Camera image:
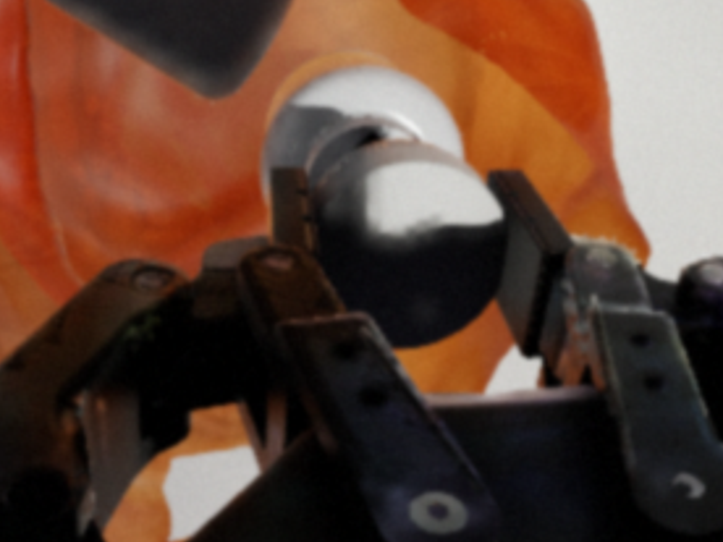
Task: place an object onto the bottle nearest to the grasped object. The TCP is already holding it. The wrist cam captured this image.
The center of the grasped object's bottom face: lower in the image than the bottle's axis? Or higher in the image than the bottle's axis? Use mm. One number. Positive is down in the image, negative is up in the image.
-1

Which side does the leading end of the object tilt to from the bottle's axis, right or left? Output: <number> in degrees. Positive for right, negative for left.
-3.0

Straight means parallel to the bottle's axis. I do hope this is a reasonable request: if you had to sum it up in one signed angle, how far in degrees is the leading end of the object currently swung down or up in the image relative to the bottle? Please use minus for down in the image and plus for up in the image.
+9.0°

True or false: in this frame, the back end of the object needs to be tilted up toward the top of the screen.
True
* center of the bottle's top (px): (371, 191)
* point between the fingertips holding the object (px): (392, 211)
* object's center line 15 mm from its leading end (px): (407, 257)
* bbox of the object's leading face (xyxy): [305, 139, 480, 302]
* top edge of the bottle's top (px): (374, 124)
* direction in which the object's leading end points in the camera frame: [0.04, -0.30, 0.95]
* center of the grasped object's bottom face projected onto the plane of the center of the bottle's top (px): (378, 187)
